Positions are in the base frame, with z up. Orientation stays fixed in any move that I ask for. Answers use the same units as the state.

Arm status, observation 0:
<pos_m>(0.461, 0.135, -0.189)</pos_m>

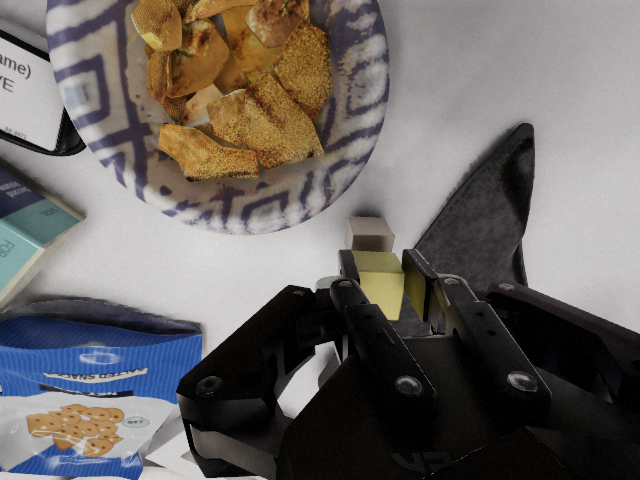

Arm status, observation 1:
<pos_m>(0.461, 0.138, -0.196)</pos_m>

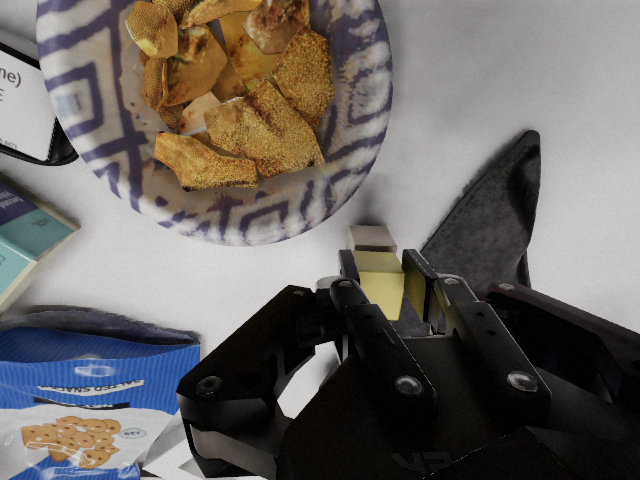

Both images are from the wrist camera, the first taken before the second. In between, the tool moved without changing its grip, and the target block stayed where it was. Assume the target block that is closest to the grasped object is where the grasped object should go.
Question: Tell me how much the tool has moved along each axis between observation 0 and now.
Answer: (0.000, 0.003, -0.007)

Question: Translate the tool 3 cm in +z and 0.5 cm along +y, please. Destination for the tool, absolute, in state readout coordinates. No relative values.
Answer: (0.461, 0.143, -0.166)

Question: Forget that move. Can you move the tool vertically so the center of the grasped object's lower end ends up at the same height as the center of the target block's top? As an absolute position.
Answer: (0.461, 0.138, -0.201)
